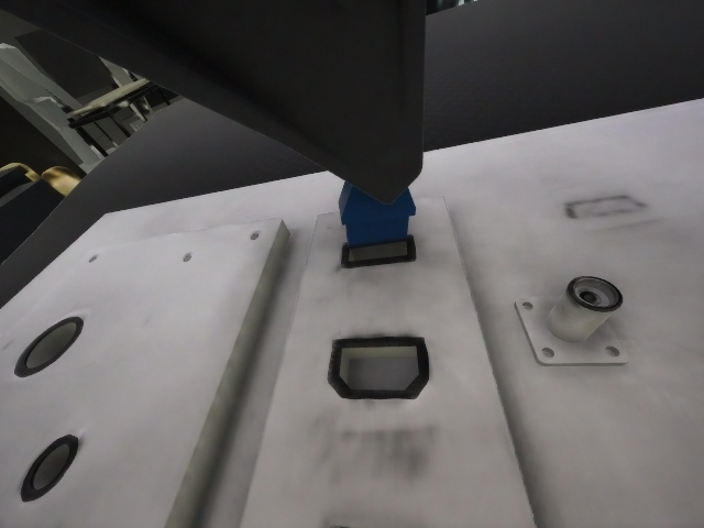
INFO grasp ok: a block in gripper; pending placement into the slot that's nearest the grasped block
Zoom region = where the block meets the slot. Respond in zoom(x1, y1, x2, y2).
zoom(310, 180, 430, 300)
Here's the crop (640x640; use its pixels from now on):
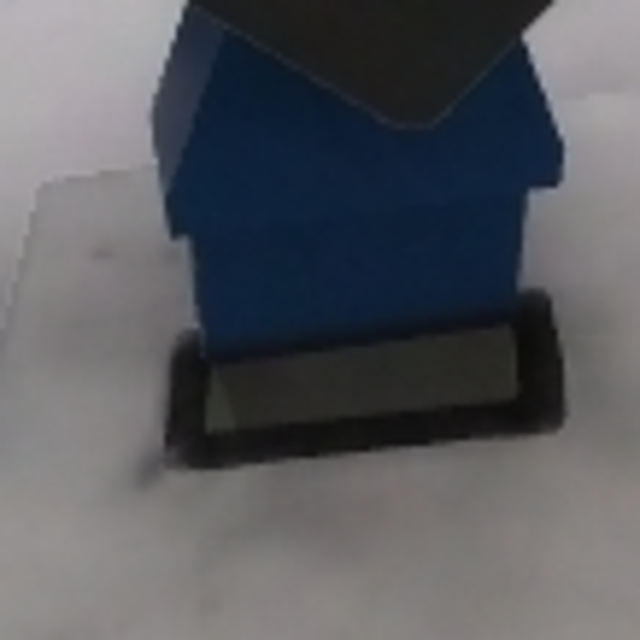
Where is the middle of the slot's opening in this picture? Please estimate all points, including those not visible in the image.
x=356, y=373
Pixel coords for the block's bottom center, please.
x=351, y=312
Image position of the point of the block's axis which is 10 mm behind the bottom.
x=349, y=166
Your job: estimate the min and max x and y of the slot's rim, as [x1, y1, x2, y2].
[199, 312, 519, 434]
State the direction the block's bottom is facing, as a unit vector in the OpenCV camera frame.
[0.07, 0.72, 0.69]
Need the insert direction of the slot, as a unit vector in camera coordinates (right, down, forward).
[0.24, 0.64, 0.73]
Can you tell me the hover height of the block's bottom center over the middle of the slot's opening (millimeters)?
5
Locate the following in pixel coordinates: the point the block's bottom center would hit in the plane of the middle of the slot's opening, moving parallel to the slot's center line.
x=363, y=365
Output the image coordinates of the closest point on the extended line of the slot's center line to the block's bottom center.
x=343, y=320
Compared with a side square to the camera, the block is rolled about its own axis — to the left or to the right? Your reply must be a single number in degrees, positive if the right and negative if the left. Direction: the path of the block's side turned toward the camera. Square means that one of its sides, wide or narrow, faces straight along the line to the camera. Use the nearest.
11
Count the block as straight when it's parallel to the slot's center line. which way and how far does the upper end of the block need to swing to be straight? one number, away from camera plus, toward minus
-4°
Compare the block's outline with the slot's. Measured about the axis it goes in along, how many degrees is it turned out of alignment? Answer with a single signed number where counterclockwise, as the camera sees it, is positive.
+12 degrees
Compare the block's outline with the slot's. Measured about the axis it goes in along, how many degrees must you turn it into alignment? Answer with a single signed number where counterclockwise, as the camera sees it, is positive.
-12 degrees
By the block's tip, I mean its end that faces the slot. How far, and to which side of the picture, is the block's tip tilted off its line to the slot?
10° to the left
